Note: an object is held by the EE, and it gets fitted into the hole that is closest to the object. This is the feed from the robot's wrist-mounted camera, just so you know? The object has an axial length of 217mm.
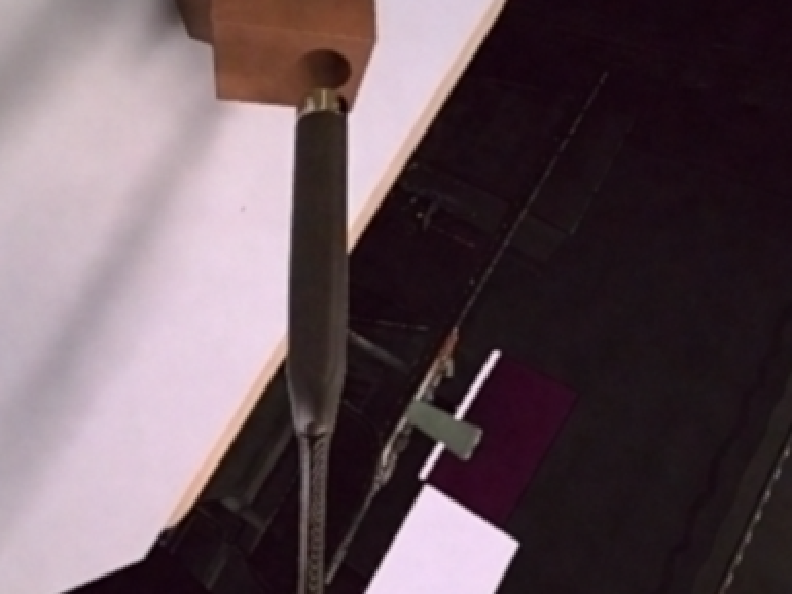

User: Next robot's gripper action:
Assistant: It's lined up and straight, so slide it straight in.
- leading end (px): (322, 103)
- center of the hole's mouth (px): (322, 72)
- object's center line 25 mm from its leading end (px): (322, 166)
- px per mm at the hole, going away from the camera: 2.1
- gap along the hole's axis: 13.2 mm
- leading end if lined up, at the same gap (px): (323, 103)
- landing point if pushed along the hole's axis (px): (322, 72)
